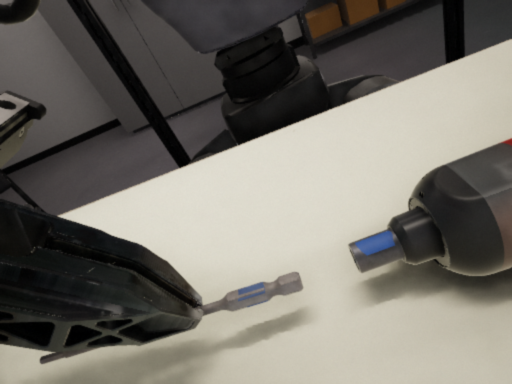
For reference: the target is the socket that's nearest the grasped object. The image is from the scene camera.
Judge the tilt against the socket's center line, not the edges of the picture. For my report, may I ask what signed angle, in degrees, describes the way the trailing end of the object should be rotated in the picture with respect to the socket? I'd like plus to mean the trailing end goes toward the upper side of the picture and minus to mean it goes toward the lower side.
-3°

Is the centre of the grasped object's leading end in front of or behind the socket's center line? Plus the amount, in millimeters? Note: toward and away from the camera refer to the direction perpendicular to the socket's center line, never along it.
Unclear from this view: somewhere between 16 mm in front and 6 mm behind. I'd look again from closer, or from another side.

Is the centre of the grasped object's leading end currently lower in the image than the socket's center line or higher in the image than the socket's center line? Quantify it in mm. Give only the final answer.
lower, 1 mm

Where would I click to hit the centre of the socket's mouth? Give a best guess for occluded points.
x=354, y=258

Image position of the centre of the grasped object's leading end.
x=301, y=280

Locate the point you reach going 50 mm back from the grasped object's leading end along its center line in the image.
x=165, y=322

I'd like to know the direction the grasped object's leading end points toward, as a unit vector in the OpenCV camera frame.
[0.94, -0.32, -0.09]

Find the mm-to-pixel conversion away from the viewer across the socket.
0.2

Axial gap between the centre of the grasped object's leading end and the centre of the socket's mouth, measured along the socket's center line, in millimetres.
19 mm

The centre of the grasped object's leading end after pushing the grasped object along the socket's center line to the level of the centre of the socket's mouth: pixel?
x=354, y=260
